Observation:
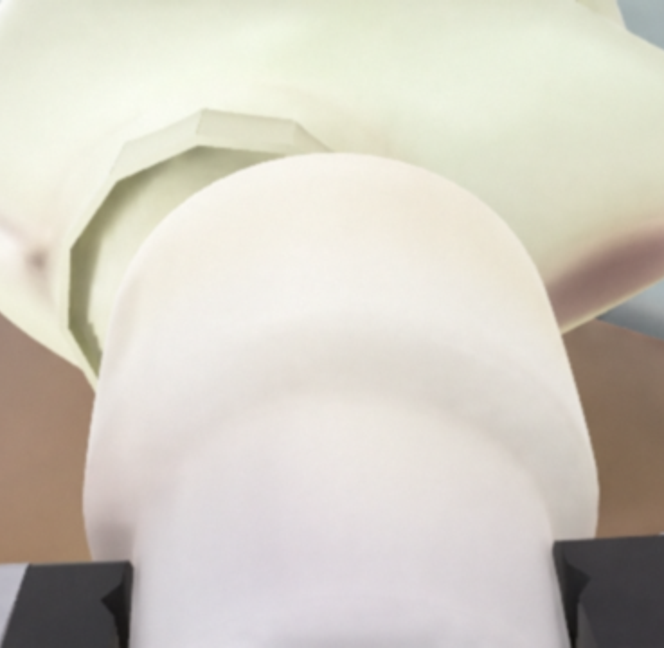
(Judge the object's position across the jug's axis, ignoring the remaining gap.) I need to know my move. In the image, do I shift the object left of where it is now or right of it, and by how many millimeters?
Left of it, 13.9 mm

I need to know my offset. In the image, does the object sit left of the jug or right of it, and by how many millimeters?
Right of it, 13.9 mm

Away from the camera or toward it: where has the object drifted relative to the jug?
Toward it

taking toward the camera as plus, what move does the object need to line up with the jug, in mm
-1.2 mm

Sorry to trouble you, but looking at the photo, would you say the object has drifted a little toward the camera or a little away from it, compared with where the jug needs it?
toward

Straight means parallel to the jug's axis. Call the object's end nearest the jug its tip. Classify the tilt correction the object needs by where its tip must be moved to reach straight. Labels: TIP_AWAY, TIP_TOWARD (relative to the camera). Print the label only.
TIP_AWAY

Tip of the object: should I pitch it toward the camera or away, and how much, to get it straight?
Away, 6°
